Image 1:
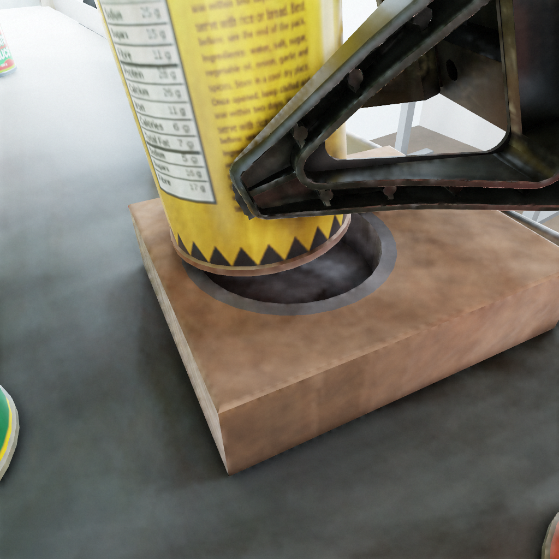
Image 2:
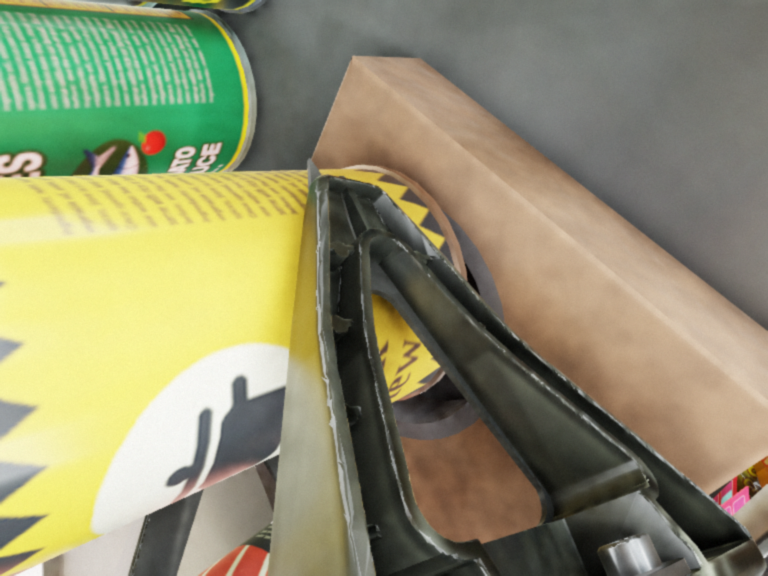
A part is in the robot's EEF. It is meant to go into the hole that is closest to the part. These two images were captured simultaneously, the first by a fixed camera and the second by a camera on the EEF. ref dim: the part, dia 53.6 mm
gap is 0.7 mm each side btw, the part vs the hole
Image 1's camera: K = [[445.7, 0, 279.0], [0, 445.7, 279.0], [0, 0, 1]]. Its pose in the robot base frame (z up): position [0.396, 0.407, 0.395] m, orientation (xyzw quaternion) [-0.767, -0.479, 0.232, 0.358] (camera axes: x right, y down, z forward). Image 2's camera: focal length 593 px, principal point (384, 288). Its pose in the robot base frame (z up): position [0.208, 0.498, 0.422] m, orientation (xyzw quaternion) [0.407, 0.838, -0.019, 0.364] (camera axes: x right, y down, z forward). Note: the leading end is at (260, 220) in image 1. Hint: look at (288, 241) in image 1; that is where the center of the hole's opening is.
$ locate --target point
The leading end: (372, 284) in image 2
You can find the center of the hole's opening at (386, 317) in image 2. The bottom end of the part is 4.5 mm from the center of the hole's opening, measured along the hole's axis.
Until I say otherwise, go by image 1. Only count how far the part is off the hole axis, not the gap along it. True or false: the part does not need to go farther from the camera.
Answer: True
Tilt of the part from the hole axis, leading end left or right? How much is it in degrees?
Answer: Right, 6°
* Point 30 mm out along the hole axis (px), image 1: (288, 144)
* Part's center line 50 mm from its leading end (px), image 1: (228, 36)
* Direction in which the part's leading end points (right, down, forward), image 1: [0.12, 0.76, 0.63]
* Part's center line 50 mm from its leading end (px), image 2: (169, 331)
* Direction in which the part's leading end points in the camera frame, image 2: [0.67, -0.16, 0.72]
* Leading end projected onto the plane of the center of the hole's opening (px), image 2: (384, 279)
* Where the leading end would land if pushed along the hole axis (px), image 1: (261, 233)
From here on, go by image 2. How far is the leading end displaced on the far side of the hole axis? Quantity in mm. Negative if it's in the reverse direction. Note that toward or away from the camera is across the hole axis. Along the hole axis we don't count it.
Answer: -4.4
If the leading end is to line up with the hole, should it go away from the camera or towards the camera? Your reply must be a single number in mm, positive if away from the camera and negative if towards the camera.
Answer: 4.4
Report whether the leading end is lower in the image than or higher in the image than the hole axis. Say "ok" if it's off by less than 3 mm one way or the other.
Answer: Higher
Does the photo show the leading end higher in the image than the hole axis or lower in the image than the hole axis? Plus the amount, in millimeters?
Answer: Higher, 8.3 mm
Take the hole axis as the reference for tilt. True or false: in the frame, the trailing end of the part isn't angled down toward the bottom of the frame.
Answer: True
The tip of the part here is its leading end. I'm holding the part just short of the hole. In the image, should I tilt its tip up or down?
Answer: Up
